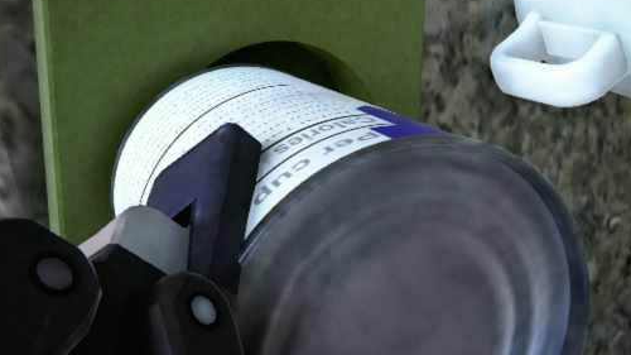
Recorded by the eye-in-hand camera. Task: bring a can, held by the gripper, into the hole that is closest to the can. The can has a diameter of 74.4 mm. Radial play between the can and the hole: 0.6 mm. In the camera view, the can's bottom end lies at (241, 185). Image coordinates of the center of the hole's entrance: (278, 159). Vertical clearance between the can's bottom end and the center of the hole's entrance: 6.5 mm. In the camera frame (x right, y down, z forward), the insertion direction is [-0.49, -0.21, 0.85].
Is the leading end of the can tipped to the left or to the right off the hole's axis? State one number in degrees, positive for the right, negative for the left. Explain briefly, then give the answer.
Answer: Leading end at (241, 185)
50 mm back along its center line: (296, 238)
If it were straight, that would be at (304, 243)
The difference has a component of 7.7 px to the left
At about 3.91 px/mm, that's 7.7 / 3.91 = 2.0 mm
Its tail end leans asin(2.0 / 50) = 2° that way, so its leading end points to the right
Answer: +2
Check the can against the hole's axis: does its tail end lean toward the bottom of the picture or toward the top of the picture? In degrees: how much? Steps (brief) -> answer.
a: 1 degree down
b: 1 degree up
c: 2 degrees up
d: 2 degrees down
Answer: Leading end at (241, 185)
50 mm back along its center line: (296, 238)
If it were straight, that would be at (304, 243)
The difference has a component of 6.6 px toward the top of the picture
At about 3.83 px/mm, that's 6.6 / 3.83 = 1.7 mm
Its tail end leans asin(1.7 / 50) = 2° that way, so its leading end points toward the bottom of the picture
Answer: c
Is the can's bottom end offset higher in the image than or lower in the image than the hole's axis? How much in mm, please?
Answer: lower, 4.6 mm
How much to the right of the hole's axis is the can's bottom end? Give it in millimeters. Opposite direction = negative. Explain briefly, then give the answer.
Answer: Leading end at (241, 185), hole at (278, 159)
Gap along the axis ≈ 6.5 mm
Pushed straight in, it lands at (234, 179)
Its miss has a component of 45.1 px to the left
Scale that way ≈ 3.08 px/mm
Offset = 45.1 / 3.08 = 14.6 mm
Answer: -14.6
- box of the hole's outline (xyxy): [156, 40, 382, 270]
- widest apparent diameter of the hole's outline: 239 px
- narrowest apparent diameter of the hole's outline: 215 px
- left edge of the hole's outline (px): (157, 176)
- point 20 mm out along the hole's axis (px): (302, 175)
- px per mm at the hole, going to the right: 3.0
